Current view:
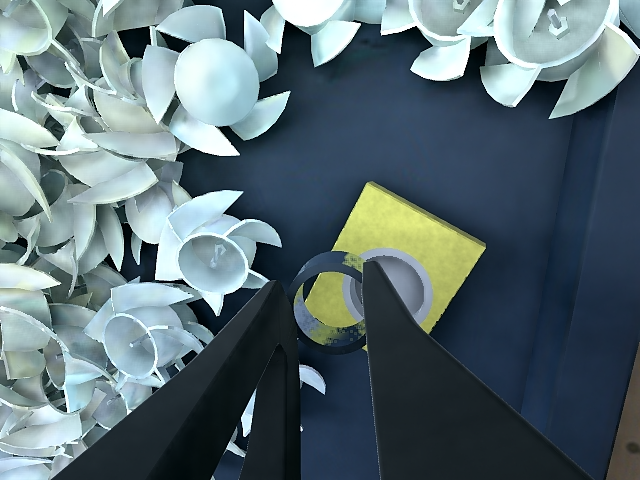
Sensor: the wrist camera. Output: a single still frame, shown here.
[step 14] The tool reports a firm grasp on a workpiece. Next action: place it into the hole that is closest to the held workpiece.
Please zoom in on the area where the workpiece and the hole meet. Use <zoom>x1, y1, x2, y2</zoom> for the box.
<zoom>250, 200, 450, 400</zoom>
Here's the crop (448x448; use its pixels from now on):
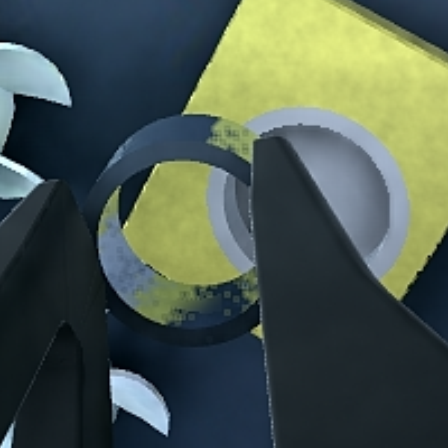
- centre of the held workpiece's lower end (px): [197, 210]
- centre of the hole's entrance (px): [304, 206]
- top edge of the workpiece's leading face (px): [197, 113]
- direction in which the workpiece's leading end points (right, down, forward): [0.15, -0.22, 0.96]
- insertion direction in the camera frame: [0.34, -0.18, 0.92]
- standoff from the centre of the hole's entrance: 33.3 mm
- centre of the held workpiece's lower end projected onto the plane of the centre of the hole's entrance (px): [263, 143]
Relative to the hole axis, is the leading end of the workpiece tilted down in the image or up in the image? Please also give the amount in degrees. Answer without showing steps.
up, 2°
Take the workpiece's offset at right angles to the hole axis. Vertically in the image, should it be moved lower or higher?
Lower
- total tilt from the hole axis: 11°
